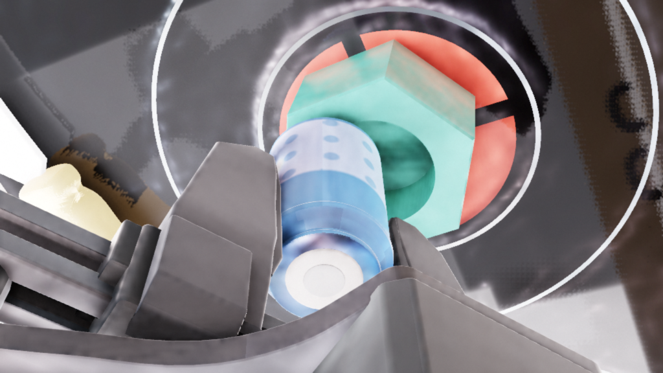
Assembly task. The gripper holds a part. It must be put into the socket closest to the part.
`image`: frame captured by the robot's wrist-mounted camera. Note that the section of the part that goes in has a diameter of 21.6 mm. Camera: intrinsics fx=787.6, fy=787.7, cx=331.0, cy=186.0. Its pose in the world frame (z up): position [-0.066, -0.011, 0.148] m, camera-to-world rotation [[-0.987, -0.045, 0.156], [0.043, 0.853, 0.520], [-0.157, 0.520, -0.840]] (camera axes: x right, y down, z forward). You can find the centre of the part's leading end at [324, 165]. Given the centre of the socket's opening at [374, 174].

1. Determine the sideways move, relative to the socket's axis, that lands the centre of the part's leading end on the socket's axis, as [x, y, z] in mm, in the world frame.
[-9.4, 3.2, 0.0]
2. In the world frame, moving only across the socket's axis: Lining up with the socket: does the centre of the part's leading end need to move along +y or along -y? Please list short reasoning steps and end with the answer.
Move right ≈ 9.9 mm, along [-0.97, 0.26, 0.00]
Move to the far side ≈ 0.7 mm, along [0.26, 0.97, 0.00]
y: 9.9 × 0.26 + 0.7 × 0.97 = 3.3 mm
So: +y
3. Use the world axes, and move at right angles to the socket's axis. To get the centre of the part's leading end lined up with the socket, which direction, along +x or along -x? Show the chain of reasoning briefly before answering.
Move right ≈ 9.9 mm, along [-0.97, 0.26, 0.00]
Move to the far side ≈ 0.7 mm, along [0.26, 0.97, 0.00]
x: 9.9 × -0.97 + 0.7 × 0.26 = -9.4 mm
So: -x
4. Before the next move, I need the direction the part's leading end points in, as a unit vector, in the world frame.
[0.16, -0.02, -0.99]
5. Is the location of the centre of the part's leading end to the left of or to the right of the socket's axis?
left
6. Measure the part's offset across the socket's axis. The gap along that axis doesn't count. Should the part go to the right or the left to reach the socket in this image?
The right
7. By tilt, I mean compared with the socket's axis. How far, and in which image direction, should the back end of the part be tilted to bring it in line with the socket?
9° to the left
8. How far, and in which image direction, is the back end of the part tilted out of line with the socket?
9° to the right
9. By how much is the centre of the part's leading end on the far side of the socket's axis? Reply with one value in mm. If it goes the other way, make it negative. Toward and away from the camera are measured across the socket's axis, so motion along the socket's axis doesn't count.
-0.7
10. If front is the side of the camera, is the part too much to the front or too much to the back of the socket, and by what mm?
Too much to the front, 0.7 mm.
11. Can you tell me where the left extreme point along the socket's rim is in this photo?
[316, 158]
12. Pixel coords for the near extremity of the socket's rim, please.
[389, 122]
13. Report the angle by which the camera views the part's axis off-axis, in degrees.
31
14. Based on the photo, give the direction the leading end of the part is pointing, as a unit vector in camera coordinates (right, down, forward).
[-0.01, -0.54, 0.84]
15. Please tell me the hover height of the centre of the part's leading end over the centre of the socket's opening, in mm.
2.7
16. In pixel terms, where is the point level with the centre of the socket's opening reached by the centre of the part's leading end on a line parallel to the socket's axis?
[326, 158]
